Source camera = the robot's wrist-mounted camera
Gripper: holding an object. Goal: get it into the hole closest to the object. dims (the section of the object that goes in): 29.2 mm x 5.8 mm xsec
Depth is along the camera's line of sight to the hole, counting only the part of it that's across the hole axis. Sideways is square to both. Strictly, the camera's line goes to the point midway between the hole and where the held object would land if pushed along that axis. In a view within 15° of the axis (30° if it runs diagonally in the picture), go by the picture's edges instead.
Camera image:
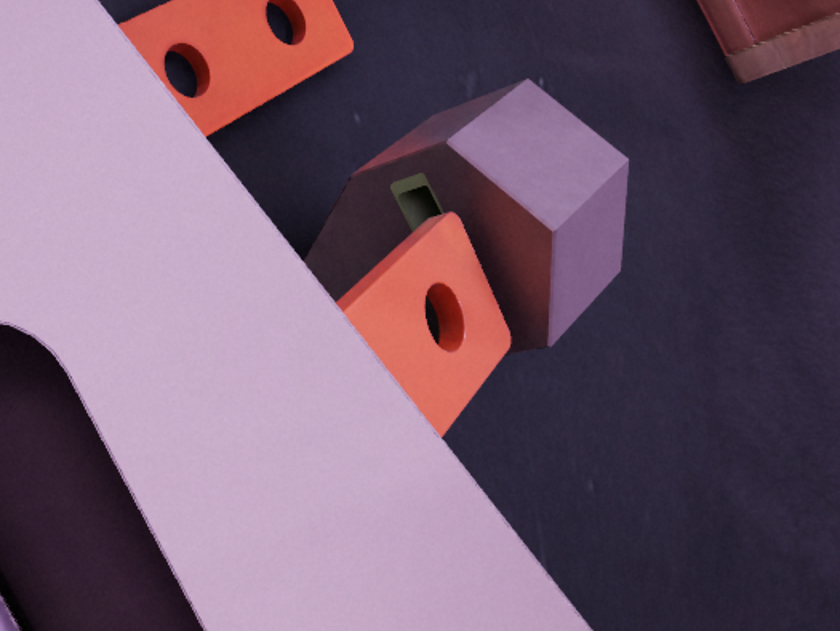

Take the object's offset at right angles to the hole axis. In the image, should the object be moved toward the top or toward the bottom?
Top

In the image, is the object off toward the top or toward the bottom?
Bottom

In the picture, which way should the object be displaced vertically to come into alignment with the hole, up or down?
Up

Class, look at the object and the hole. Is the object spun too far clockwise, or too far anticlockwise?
clockwise

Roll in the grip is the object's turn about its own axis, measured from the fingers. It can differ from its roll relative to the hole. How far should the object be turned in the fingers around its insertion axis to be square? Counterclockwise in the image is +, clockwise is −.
2°

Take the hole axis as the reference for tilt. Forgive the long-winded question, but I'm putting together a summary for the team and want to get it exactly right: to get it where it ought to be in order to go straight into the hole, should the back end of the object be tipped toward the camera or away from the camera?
Away

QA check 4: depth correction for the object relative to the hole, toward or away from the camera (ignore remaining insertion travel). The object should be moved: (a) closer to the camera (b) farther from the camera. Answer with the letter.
b
